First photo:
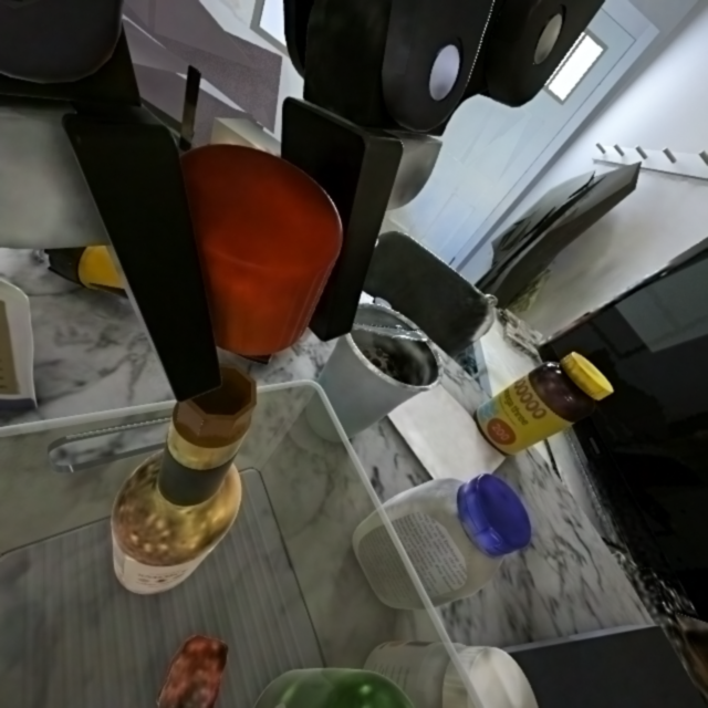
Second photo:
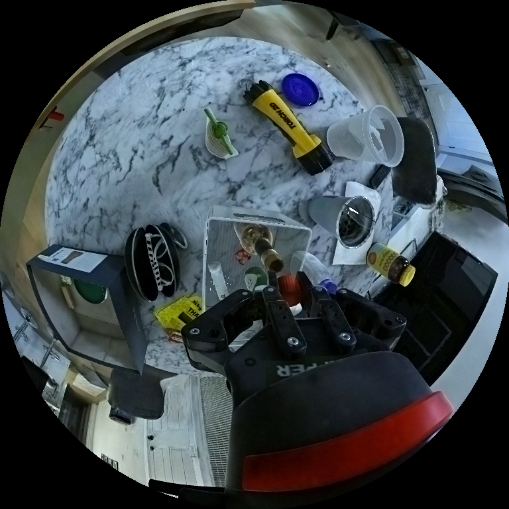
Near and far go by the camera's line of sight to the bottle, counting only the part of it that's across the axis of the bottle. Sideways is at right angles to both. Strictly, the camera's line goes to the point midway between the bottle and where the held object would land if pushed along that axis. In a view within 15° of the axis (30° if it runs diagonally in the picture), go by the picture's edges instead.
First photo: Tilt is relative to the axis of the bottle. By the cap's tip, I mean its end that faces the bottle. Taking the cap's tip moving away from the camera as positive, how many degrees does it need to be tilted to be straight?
-18°
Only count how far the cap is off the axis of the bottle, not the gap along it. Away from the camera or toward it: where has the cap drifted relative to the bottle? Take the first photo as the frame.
Toward it
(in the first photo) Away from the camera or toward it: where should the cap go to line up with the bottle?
Away from it
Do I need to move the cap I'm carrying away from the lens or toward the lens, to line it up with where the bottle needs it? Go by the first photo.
I need to move it away from the lens.
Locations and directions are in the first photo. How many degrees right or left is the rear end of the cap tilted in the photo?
2° left.
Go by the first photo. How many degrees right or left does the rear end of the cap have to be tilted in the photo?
2° right.
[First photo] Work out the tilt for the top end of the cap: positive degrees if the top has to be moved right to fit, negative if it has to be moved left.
+2°
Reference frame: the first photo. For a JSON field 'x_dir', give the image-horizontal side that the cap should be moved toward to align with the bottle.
right
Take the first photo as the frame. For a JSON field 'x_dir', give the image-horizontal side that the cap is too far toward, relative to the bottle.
left
